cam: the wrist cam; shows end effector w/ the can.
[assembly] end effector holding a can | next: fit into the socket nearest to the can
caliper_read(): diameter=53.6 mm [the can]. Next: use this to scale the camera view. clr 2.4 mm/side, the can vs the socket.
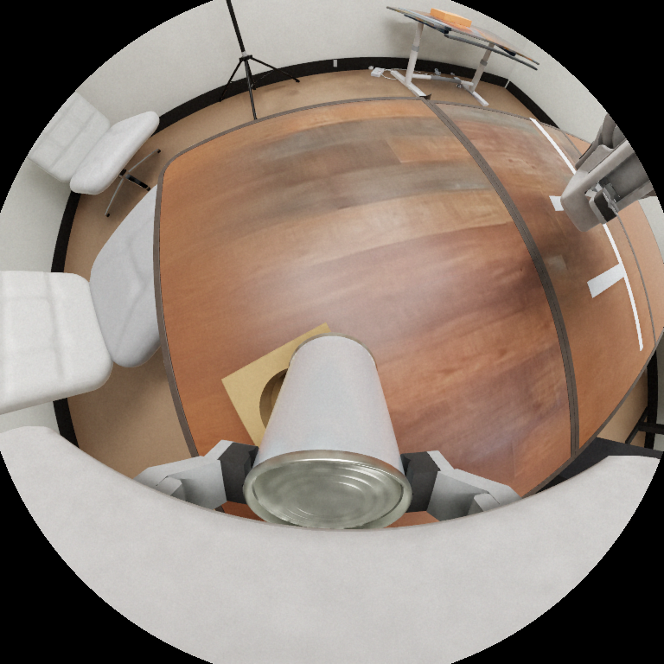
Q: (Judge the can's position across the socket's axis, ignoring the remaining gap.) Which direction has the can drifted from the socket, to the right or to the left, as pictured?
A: It has drifted to the right.
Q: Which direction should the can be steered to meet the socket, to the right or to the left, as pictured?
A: It should be steered to the left.
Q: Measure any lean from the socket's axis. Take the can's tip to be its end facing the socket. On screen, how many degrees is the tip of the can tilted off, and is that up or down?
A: 27°, up
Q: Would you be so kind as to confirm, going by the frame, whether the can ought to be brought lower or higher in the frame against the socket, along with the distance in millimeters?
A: Lower, 25.1 mm
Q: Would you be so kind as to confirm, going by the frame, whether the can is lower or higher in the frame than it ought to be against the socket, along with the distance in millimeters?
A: Higher, 25.1 mm
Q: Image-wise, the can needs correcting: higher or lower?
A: Lower
